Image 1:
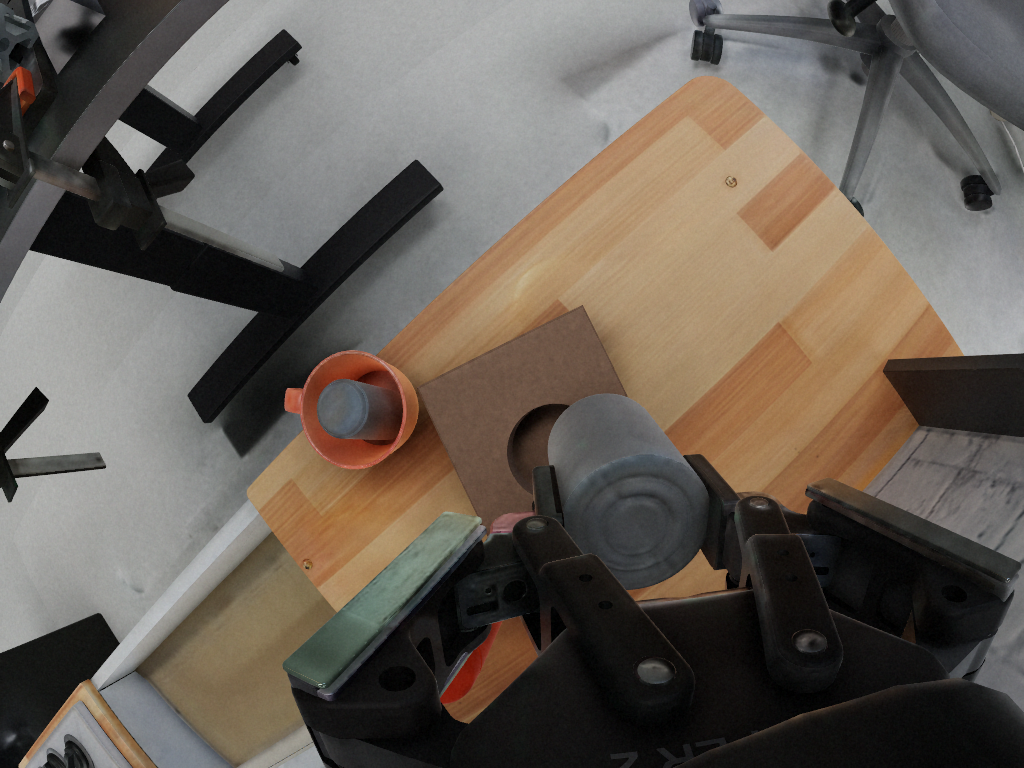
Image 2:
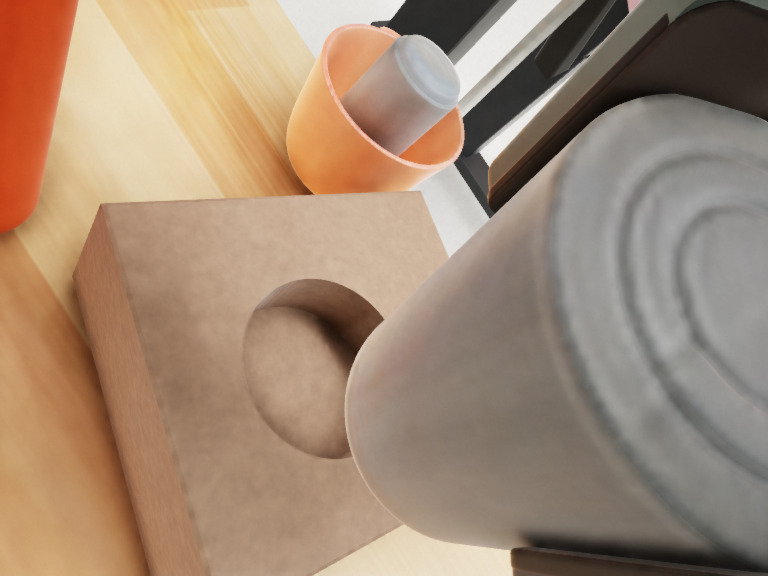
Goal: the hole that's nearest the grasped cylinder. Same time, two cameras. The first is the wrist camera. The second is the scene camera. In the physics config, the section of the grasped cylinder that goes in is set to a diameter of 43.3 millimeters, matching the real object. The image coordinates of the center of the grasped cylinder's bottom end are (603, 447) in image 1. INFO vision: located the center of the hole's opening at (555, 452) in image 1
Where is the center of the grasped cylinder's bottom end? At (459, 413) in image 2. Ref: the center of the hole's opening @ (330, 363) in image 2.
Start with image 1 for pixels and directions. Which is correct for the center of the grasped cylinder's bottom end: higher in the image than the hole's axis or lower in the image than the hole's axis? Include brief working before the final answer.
Leading end at (603, 447), hole at (555, 452)
Gap along the axis ≈ 38.4 mm
Pushed straight in, it lands at (599, 439)
Its miss has a component of 13.8 px up in the image
Scale that way ≈ 2.18 px/mm
Offset = 13.8 / 2.18 = 6.3 mm
So: Higher
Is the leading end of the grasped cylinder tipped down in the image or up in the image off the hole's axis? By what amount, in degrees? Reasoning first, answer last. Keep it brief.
Leading end at (603, 447)
50 mm back along its center line: (629, 508)
If it were straight, that would be at (611, 465)
The difference has a component of 44.6 px down in the image
At about 3.37 px/mm, that's 44.6 / 3.37 = 13.2 mm
Its tail end leans asin(13.2 / 50) = 15° that way, so its leading end points up in the image
So: Up, 15°
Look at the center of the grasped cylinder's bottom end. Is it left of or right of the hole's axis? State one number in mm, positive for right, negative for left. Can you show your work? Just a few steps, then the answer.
Leading end at (603, 447), hole at (555, 452)
Gap along the axis ≈ 38.4 mm
Pushed straight in, it lands at (599, 439)
Its miss has a component of 44.2 px right
Scale that way ≈ 2.19 px/mm
Offset = 44.2 / 2.19 = 20.2 mm
So: 20.2
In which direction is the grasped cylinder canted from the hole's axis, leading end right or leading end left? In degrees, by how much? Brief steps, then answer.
Leading end at (603, 447)
50 mm back along its center line: (629, 508)
If it were straight, that would be at (611, 465)
The difference has a component of 19.1 px right
At about 3.4 px/mm, that's 19.1 / 3.4 = 5.6 mm
Its tail end leans asin(5.6 / 50) = 6° that way, so its leading end points left
So: Left, 6°
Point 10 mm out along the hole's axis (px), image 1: (554, 455)
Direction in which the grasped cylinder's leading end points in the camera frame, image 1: [0.01, -0.25, 0.97]
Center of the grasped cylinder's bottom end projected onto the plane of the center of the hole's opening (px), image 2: (349, 451)
